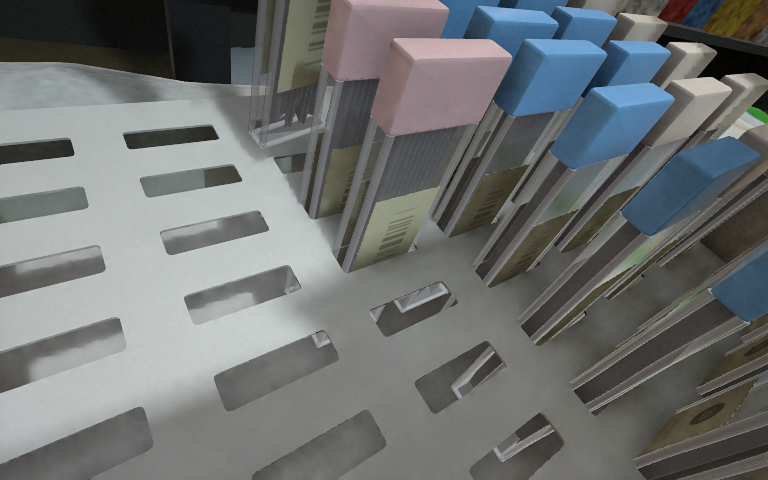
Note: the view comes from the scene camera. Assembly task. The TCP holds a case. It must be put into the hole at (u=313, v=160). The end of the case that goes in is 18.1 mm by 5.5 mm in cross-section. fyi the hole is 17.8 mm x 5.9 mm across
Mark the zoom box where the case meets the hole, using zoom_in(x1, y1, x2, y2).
zoom_in(120, 0, 370, 250)
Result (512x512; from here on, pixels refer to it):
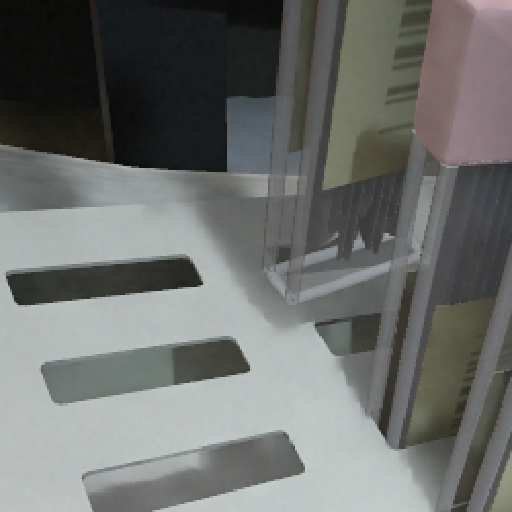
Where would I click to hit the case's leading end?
(350, 267)
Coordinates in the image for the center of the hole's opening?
(397, 328)
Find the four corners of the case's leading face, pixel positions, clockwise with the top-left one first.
(258, 273), (402, 227), (432, 261), (290, 312)
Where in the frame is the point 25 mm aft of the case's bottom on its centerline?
(392, 46)
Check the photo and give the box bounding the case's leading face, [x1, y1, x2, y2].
[258, 227, 432, 312]
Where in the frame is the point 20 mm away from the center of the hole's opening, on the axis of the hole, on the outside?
(427, 162)
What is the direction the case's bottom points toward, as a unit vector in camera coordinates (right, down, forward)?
[-0.33, 0.50, 0.80]
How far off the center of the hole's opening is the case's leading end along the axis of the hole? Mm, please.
6.1 mm
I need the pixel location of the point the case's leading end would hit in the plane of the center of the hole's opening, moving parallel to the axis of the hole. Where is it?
(344, 312)
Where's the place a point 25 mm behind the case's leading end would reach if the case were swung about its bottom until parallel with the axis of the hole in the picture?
(380, 17)
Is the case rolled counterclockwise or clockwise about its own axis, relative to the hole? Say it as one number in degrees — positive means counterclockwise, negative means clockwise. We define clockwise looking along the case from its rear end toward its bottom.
11.8
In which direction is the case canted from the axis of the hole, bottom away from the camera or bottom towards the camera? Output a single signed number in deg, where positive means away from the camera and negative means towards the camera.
9.8
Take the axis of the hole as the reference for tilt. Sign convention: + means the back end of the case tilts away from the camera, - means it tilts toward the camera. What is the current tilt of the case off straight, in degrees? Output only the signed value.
-9.8
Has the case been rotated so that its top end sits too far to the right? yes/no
yes
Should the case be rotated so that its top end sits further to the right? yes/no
no
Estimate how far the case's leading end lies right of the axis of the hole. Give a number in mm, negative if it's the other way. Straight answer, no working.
-5.9
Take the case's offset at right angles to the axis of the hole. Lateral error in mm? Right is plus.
-5.9 mm
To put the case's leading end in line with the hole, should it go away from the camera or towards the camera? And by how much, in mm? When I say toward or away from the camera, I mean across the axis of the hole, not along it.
towards, 0.9 mm
